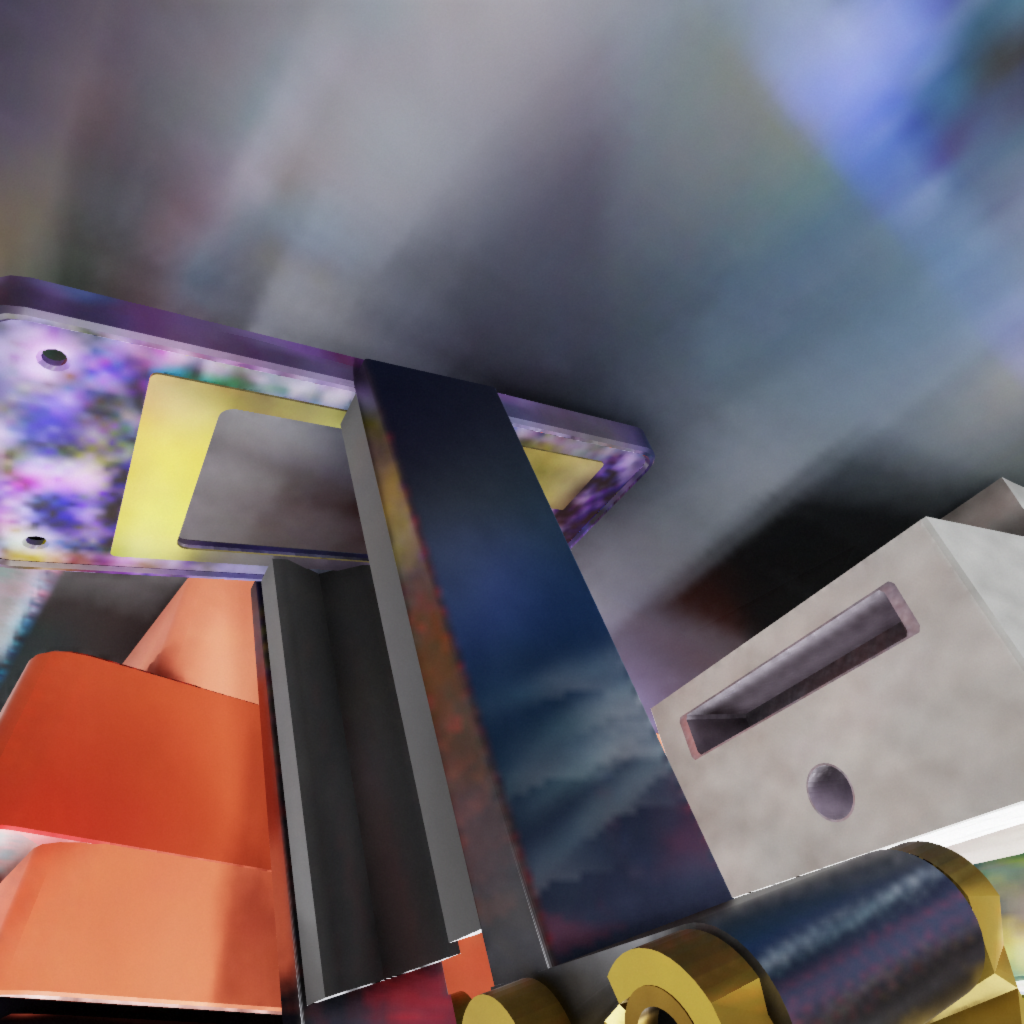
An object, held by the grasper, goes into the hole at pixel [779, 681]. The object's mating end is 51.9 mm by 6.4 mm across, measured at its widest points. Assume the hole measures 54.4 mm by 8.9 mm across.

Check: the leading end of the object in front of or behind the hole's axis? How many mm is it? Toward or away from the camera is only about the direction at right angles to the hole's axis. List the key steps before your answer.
Leading end at [583, 521], hole at [779, 681]
Gap along the axis ≈ 28.3 mm
Pushed straight in, it lands at [683, 535]
Its miss has a component of 102.6 px away from the viewer
Scale that way ≈ 3.56 px/mm
Offset = 102.6 / 3.56 = 28.8 mm
Answer: 28.8 mm behind
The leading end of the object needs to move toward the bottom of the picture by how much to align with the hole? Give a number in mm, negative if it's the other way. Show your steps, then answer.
Leading end at [583, 521], hole at [779, 681]
Gap along the axis ≈ 28.3 mm
Pushed straight in, it lands at [683, 535]
Its miss has a component of 136.4 px toward the top of the picture
Scale that way ≈ 4.72 px/mm
Offset = 136.4 / 4.72 = 28.9 mm
Answer: 28.9
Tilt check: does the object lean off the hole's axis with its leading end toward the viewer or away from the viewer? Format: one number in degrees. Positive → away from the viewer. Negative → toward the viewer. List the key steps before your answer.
If it were straight, the object would be seen about 56° from end-on
It's seen about 51° from end-on
Its tail end leans 56 - 51 = 5° toward the viewer, so its leading end points away from the viewer
Answer: 5
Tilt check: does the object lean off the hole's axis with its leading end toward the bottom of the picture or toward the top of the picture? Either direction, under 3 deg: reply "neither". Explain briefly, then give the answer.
Leading end at [583, 521]
50 mm back along its center line: [362, 492]
If it were straight, that would be at [354, 488]
The difference has a component of 5.9 px toward the bottom of the picture
At about 5.62 px/mm, that's 5.9 / 5.62 = 1.0 mm
Its tail end leans asin(1.0 / 50) = 1° that way, so its leading end points toward the top of the picture
Answer: neither
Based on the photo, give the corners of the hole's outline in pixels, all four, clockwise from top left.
[685, 715], [881, 588], [909, 634], [699, 755]
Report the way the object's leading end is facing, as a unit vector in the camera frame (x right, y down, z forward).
[0.83, 0.11, 0.55]
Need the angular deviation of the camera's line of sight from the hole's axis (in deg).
40
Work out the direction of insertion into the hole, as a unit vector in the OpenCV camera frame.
[0.87, 0.12, 0.47]
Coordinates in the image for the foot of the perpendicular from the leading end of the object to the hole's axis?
[666, 680]
